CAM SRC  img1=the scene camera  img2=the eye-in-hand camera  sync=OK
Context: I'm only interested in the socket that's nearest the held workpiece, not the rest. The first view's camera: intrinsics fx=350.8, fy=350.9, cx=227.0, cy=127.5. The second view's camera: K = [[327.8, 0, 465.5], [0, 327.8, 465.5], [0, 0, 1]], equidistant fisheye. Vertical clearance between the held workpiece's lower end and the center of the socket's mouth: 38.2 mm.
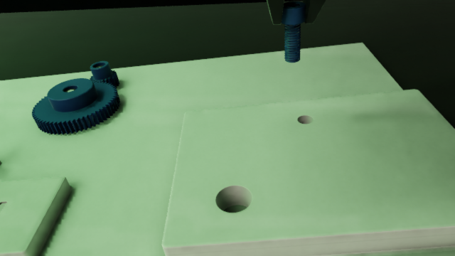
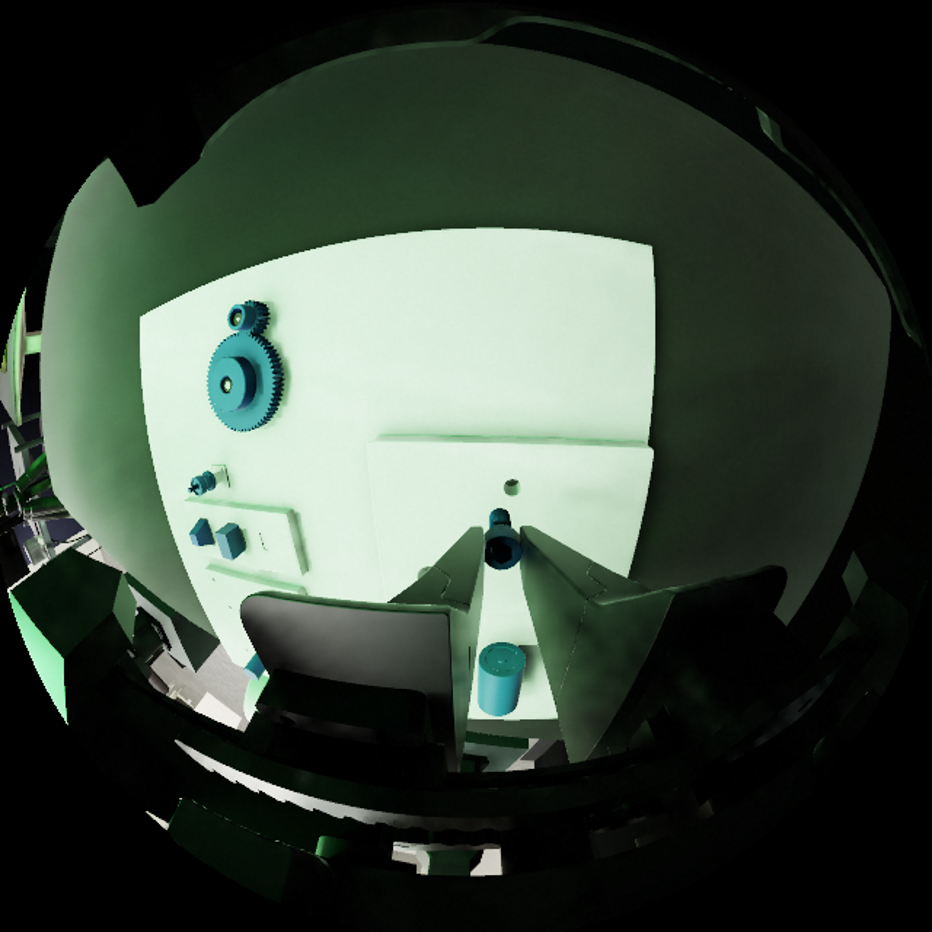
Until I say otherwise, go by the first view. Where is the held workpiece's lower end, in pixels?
(292, 59)
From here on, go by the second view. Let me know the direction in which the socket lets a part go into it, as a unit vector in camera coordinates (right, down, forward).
[0.08, -0.30, 0.95]
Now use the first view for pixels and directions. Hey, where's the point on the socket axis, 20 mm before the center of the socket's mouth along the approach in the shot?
(306, 89)
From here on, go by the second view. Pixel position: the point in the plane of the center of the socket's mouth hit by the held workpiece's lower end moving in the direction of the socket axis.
(498, 483)
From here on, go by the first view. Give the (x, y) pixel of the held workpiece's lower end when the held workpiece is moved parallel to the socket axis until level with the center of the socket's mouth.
(292, 118)
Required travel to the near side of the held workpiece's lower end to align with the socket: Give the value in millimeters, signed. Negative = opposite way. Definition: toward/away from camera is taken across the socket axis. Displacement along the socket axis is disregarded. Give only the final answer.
1
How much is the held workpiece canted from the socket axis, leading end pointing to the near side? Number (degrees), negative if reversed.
1
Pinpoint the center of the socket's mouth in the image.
(305, 119)
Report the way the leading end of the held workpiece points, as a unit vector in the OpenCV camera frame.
[0.10, 0.82, 0.56]
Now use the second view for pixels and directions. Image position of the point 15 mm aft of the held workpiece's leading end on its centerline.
(500, 534)
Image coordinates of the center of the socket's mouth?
(512, 487)
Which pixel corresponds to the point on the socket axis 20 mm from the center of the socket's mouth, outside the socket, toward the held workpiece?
(514, 503)
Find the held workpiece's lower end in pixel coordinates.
(499, 516)
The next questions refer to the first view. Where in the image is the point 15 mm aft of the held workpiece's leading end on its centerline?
(292, 32)
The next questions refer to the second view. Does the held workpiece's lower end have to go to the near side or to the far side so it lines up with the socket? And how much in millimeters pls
far side, 3 mm
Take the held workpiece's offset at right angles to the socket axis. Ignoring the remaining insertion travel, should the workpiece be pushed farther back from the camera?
Yes.
